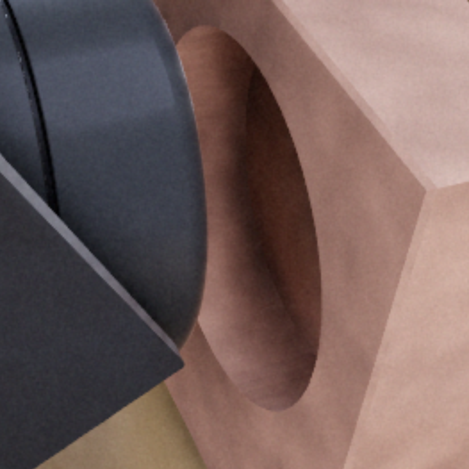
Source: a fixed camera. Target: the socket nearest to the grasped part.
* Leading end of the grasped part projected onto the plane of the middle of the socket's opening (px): (214, 154)
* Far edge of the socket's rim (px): (170, 231)
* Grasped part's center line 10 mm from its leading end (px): (76, 177)
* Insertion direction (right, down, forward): [0.92, -0.23, 0.32]
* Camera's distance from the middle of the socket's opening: 16.0 cm
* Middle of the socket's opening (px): (229, 223)

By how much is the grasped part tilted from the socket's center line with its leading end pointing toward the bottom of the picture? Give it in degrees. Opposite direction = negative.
+3

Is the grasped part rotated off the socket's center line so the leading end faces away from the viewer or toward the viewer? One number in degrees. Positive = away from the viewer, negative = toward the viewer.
0
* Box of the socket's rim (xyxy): [160, 25, 321, 411]
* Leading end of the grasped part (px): (144, 168)
